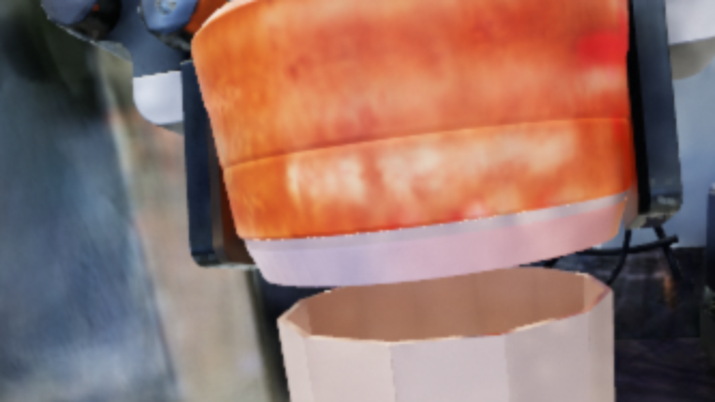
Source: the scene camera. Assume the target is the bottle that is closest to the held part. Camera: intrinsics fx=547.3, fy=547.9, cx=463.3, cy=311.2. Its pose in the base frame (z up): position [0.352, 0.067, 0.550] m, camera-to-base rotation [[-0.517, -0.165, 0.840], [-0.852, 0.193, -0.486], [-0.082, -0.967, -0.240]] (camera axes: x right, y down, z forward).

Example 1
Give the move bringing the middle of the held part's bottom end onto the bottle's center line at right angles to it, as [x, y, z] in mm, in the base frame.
[2.7, -1.3, 0.0]

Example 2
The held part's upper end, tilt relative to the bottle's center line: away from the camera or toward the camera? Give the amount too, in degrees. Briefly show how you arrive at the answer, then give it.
Lower end at (442, 247)
30 mm back along its center line: (419, 81)
If it were straight, that would be at (426, 80)
The difference has a component of 0.1 px away from the camera
At about 0.97 px/mm, that's 0.1 / 0.97 = 0.1 mm
Its upper end leans asin(0.1 / 30) = 0° that way
Answer: 0°

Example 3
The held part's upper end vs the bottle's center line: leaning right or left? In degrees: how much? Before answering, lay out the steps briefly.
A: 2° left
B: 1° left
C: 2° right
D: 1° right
Lower end at (442, 247)
30 mm back along its center line: (419, 81)
If it were straight, that would be at (426, 80)
The difference has a component of 6.7 px left
At about 5.59 px/mm, that's 6.7 / 5.59 = 1.2 mm
Its upper end leans asin(1.2 / 30) = 2° that way, so its lower end points right
Answer: A

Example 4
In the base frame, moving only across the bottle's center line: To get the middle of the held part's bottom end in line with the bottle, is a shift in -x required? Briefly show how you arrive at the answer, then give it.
Move right ≈ -0.1 mm, along [-0.47, -0.88, 0.00]
Move away from the camera ≈ 3.0 mm, along [0.88, -0.47, 0.00]
x: -0.1 × -0.47 + 3.0 × 0.88 = 2.7 mm
Answer: No

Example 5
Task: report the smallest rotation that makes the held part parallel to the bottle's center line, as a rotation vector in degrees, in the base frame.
[2, -1, 0]

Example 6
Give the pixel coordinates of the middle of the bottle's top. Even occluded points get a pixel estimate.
(445, 295)

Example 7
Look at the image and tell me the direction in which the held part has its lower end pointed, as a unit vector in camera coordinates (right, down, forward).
[0.12, 0.96, 0.24]

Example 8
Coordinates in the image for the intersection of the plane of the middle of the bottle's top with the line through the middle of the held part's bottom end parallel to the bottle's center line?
(446, 298)

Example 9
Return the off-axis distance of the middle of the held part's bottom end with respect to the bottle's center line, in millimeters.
3.0 mm
